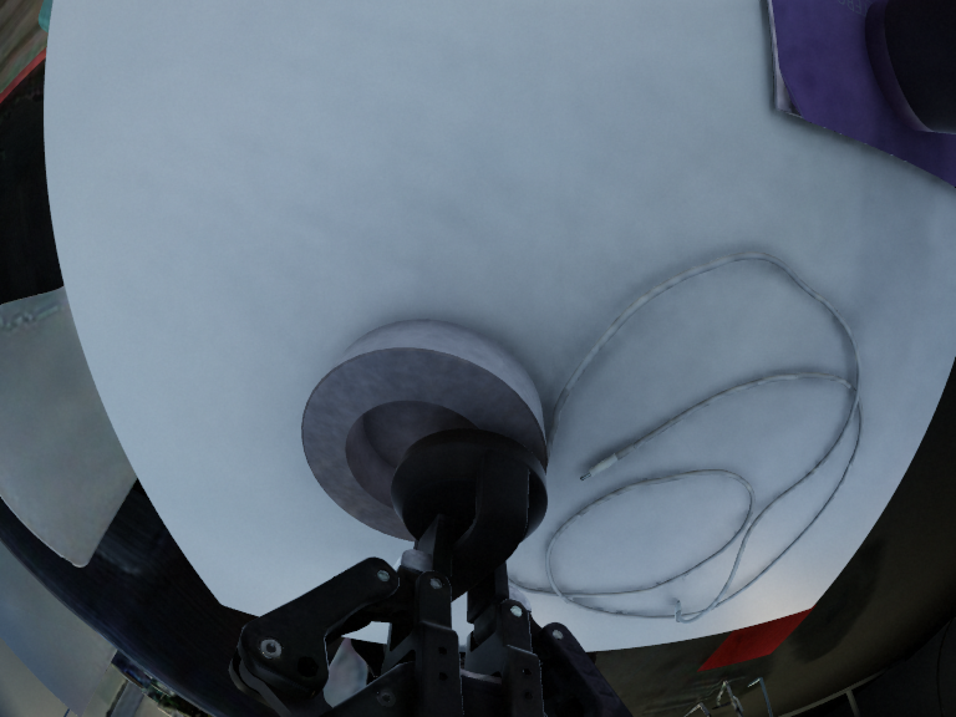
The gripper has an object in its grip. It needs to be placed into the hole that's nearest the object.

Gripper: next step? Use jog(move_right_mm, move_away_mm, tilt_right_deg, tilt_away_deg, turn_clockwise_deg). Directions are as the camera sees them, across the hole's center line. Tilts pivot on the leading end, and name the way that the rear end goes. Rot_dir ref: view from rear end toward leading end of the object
jog(-27.9, -5.5, 0, -1, 0)
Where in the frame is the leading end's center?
x=470, y=487
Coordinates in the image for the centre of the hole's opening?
x=418, y=464
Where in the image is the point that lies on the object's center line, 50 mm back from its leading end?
x=459, y=567
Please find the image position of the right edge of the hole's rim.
x=494, y=479
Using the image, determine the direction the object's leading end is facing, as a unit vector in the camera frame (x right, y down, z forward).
[0.08, -0.44, 0.89]
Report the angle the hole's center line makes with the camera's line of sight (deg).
42 degrees
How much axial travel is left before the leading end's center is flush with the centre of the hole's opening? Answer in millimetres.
3 mm
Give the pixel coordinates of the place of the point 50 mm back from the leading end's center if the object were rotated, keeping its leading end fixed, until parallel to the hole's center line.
x=460, y=566
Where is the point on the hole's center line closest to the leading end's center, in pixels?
x=417, y=468
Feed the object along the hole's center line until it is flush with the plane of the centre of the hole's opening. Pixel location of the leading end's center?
x=470, y=483
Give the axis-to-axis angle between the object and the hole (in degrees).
1 degree
